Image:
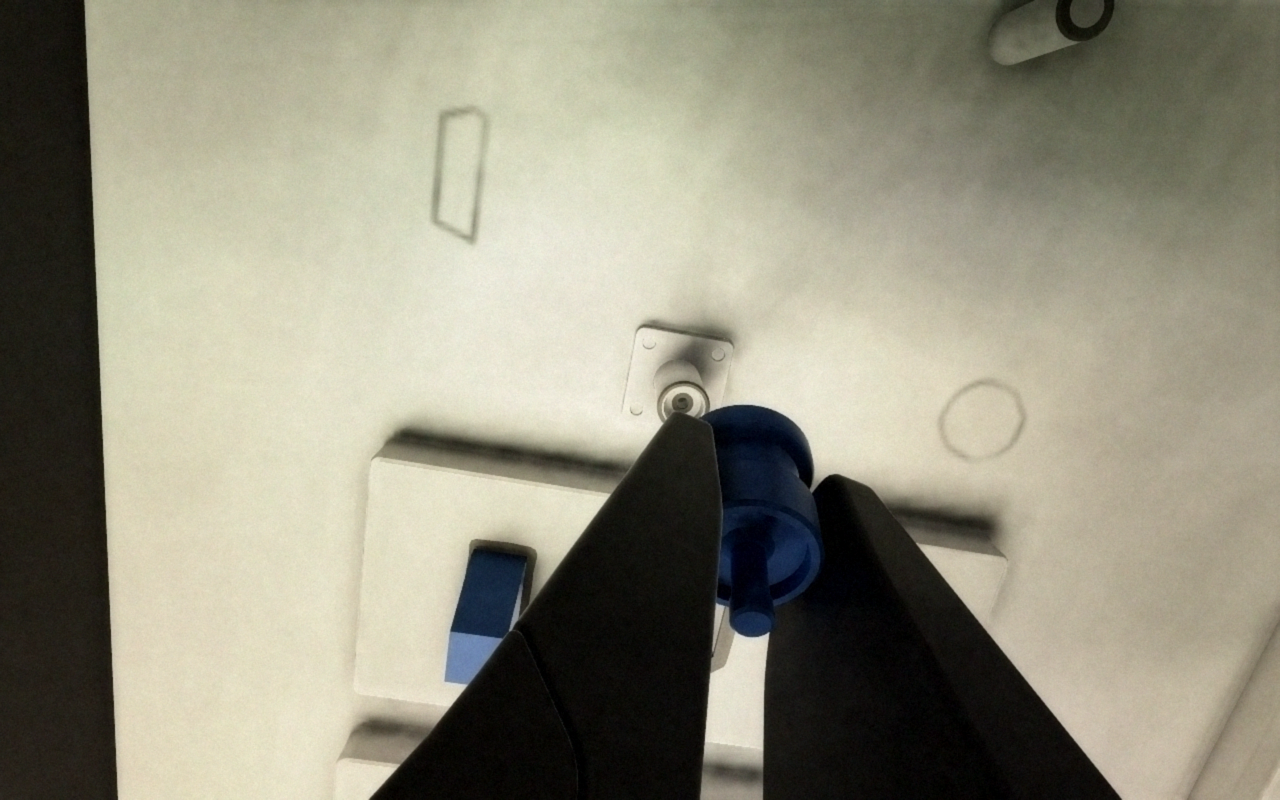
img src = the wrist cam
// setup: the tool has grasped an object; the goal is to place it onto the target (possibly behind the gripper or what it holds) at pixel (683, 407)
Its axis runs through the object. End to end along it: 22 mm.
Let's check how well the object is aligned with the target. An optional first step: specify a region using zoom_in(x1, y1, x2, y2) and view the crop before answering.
zoom_in(440, 180, 970, 710)
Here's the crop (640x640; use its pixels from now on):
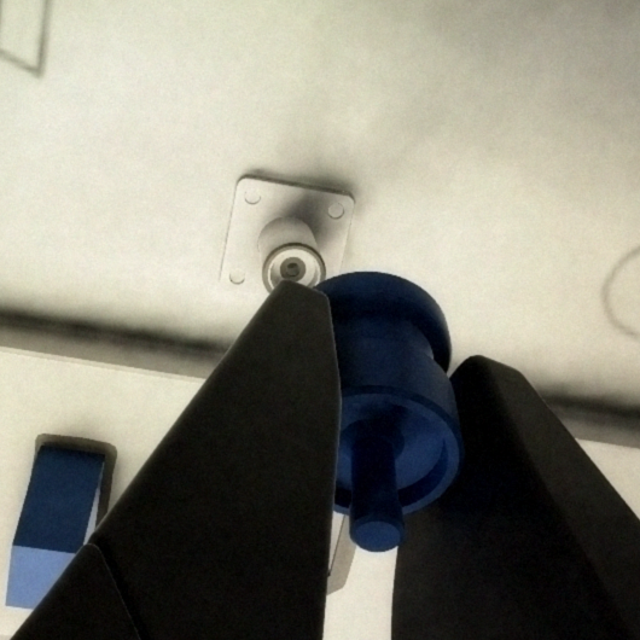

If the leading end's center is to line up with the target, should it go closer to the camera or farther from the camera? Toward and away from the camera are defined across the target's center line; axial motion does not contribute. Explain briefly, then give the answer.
Leading end at (364, 337), target at (294, 274)
Gap along the axis ≈ 34.4 mm
Pushed straight on, it lands at (322, 238)
Its miss has a component of 25.5 px closer to the camera
Scale that way ≈ 7.39 px/mm
Offset = 25.5 / 7.39 = 3.5 mm
=> Farther

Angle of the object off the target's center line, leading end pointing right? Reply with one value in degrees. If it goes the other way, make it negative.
11

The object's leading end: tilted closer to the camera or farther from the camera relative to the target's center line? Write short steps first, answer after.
Leading end at (364, 337)
20 mm back along its center line: (375, 510)
If it were straight, that would be at (412, 449)
The difference has a component of 53.6 px farther from the camera
At about 13.01 px/mm, that's 53.6 / 13.01 = 4.1 mm
Its rear end leans asin(4.1 / 20) = 12° that way, so its leading end points closer to the camera
=> Closer
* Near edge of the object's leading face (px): (340, 271)
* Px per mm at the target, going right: 7.7
